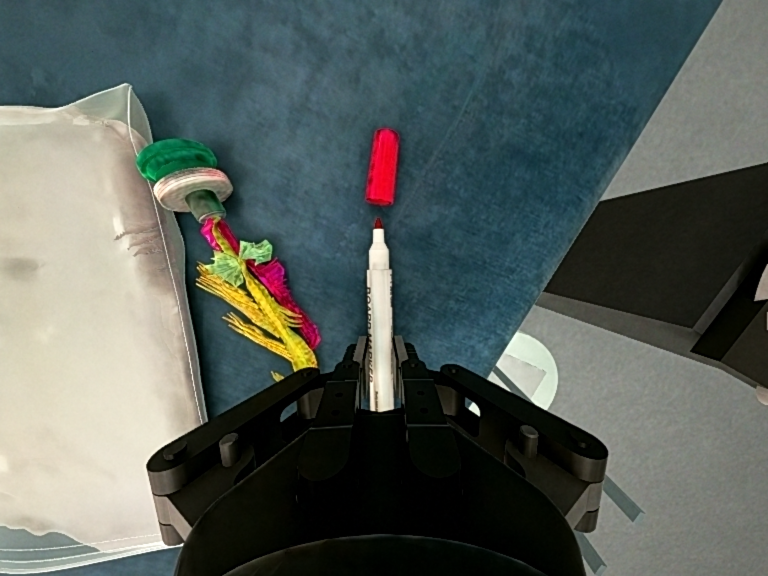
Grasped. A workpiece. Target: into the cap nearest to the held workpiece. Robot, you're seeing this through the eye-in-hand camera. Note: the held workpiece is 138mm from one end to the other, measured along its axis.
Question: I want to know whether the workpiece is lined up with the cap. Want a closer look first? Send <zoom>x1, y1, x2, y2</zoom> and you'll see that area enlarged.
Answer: <zoom>320, 180, 420, 280</zoom>
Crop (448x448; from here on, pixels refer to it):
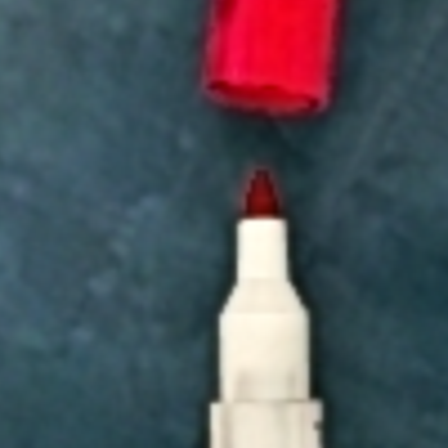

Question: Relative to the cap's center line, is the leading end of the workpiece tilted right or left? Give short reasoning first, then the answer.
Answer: Leading end at (260, 170)
30 mm back along its center line: (265, 387)
If it were straight, that would be at (235, 385)
The difference has a component of 29.4 px right
At about 7.03 px/mm, that's 29.4 / 7.03 = 4.2 mm
Its back end leans asin(4.2 / 30) = 8° that way, so its leading end points left
=> left

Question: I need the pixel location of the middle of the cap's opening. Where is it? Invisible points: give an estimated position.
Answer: (265, 98)

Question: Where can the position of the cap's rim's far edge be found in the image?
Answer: (264, 107)

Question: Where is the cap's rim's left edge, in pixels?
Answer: (219, 91)

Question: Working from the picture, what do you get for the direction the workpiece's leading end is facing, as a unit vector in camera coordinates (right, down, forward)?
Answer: [-0.02, -1.00, -0.09]

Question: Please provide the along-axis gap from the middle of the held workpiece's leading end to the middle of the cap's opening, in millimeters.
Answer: 10.0 mm

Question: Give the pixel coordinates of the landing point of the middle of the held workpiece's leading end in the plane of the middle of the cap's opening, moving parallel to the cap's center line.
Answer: (269, 96)
